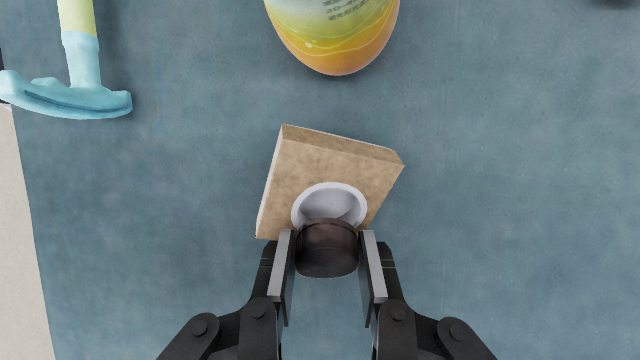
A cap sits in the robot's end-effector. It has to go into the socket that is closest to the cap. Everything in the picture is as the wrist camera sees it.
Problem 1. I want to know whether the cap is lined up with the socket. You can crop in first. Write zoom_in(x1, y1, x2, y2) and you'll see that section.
zoom_in(260, 160, 410, 310)
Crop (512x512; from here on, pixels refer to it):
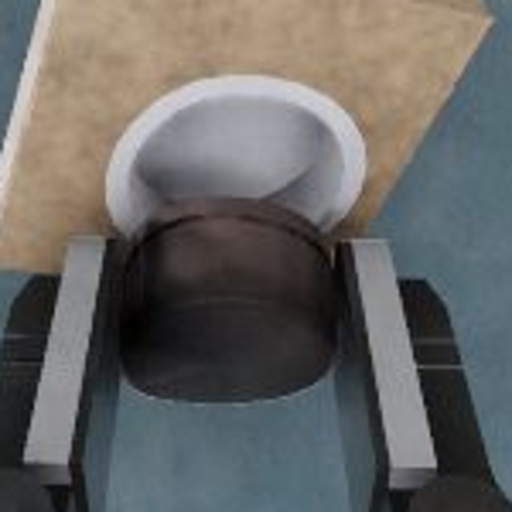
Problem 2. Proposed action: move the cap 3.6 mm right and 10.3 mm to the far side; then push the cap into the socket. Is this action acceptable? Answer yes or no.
No. That move goes the wrong way. Tilt the cap's rear end 8.0° right and 5.9° to the near side, pivoting on its leading end. Move the cap 3.6 mm right and 10.3 mm to the near side. Then guide it straight in.
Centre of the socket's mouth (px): (234, 181)
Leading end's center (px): (224, 257)
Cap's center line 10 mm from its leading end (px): (226, 317)
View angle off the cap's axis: 56.4°
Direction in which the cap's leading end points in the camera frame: [0.00, -0.70, 0.71]
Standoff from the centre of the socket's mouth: 4.9 mm
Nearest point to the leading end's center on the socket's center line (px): (239, 205)
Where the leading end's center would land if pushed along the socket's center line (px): (220, 232)
